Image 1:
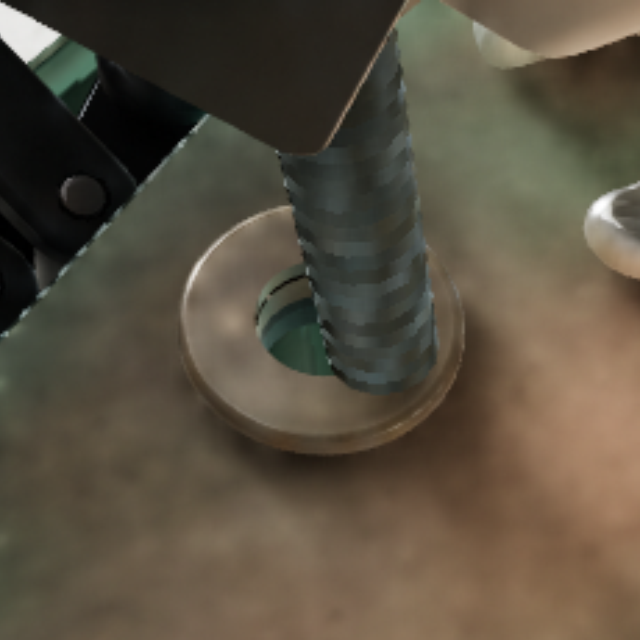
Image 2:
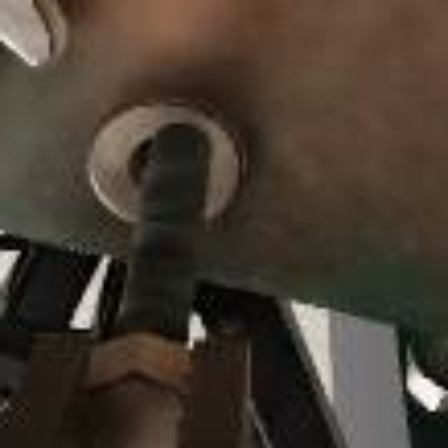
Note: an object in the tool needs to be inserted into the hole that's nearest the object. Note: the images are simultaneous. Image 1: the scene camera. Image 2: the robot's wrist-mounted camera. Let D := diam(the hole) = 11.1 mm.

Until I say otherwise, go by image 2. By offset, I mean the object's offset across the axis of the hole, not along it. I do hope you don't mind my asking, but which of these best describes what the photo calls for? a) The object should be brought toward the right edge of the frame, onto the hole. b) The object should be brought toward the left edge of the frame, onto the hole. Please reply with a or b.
b

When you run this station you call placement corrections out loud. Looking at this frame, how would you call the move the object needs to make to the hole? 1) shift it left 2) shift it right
1

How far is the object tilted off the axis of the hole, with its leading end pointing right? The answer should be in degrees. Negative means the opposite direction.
1

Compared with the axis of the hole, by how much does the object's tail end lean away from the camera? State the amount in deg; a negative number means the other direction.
10

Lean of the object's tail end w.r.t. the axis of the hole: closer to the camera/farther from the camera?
Farther

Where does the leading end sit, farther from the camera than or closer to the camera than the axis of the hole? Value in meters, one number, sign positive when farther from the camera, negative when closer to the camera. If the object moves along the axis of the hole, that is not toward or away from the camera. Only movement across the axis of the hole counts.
-0.007

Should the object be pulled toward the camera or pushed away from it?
pushed
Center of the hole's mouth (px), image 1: (322, 318)
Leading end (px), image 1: (384, 353)
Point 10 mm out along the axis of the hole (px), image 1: (322, 251)
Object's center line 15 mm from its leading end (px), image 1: (361, 234)
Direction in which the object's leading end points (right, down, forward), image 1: [-0.03, 0.44, 0.90]
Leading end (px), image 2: (182, 142)
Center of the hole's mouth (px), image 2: (165, 167)
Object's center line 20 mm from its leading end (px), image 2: (166, 247)
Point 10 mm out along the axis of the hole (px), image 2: (159, 207)
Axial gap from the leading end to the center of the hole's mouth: 0.003 m
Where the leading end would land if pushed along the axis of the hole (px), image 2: (184, 131)
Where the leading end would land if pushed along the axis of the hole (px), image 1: (382, 371)

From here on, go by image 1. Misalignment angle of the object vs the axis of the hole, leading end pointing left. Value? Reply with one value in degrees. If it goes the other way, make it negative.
-8

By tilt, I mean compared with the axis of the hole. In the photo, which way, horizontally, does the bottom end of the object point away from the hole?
Right
